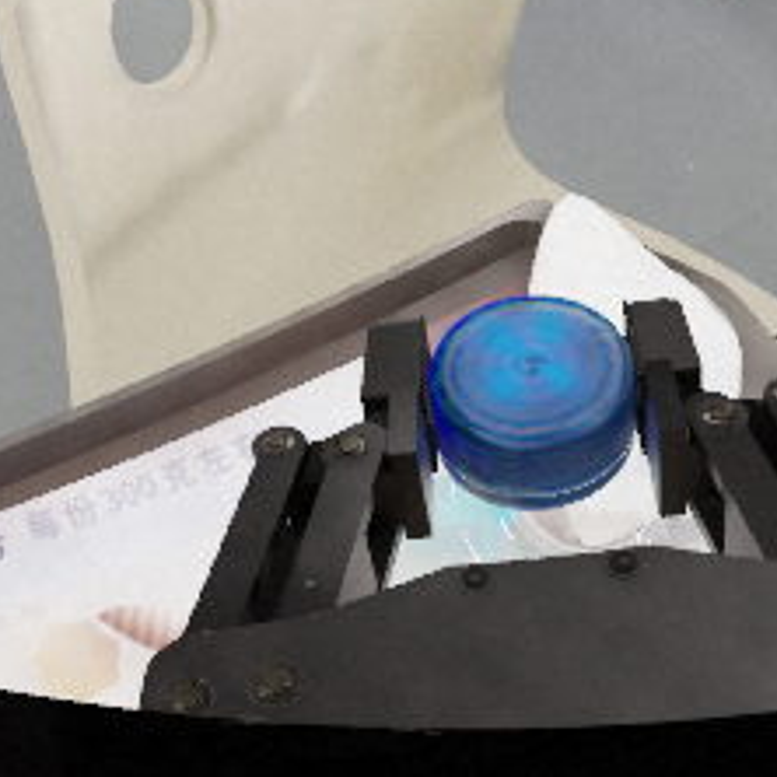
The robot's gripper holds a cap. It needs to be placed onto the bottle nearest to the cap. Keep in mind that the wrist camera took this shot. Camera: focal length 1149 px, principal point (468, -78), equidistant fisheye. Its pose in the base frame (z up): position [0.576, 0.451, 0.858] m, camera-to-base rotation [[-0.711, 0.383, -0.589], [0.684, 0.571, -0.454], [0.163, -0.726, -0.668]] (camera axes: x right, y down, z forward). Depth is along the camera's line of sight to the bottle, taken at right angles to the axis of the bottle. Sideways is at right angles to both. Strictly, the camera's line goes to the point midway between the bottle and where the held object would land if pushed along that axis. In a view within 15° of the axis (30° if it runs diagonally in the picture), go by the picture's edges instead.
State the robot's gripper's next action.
Swing the cap's top 20 degrees right and 5 degrees toward the camera, pivoting on its lower end. Shift the cap 13 mm right and 11 mm away from the camera. Then push it straight on.

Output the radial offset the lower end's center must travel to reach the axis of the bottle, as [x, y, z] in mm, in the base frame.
[-13.6, 10.0, 0.0]

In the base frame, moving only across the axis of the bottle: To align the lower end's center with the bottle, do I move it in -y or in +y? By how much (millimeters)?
10 mm +y

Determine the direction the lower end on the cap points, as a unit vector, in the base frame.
[0.00, 0.34, -0.94]

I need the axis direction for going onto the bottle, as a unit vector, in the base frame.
[0.00, 0.00, -1.00]
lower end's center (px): (535, 431)
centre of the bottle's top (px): (613, 451)
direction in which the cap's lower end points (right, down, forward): [0.08, 0.88, 0.47]
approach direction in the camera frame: [-0.16, 0.73, 0.67]
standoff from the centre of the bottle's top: 14 mm
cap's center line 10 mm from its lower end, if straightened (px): (549, 407)
